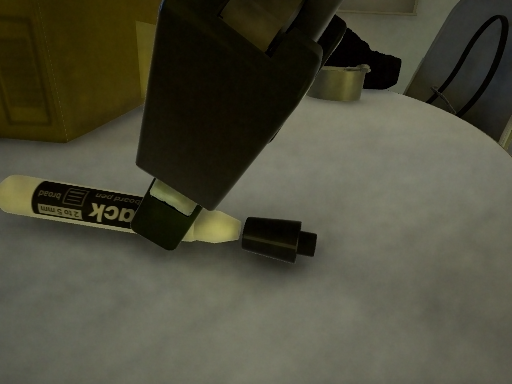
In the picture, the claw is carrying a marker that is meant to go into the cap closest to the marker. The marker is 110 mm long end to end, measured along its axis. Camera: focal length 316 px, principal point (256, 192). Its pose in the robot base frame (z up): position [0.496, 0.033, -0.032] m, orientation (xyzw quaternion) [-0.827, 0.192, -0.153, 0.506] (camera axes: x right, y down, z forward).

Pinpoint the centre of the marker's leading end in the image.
(239, 230)
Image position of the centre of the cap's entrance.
(246, 233)
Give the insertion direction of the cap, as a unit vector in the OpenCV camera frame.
[0.97, 0.15, -0.18]
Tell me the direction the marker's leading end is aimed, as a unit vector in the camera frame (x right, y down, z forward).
[0.98, 0.15, -0.09]
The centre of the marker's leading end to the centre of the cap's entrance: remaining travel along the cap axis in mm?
3.4 mm
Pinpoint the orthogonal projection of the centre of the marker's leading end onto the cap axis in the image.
(239, 231)
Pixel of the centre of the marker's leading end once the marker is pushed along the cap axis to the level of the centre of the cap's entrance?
(247, 232)
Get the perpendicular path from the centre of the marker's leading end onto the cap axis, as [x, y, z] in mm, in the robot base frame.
[-0.3, -0.4, -0.4]
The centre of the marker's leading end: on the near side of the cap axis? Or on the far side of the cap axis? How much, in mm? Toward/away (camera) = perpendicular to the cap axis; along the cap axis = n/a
Hard to tell from this view: probably between 2.0 mm to the near side and 8.0 mm to the far side. I'd look again from closer, or from another side.
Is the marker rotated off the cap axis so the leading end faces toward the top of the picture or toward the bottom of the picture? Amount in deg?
Up, 1°
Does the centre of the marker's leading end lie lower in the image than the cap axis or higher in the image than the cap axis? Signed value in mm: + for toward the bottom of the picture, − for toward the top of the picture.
-0.6
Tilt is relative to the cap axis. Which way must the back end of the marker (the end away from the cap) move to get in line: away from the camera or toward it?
Away from the camera
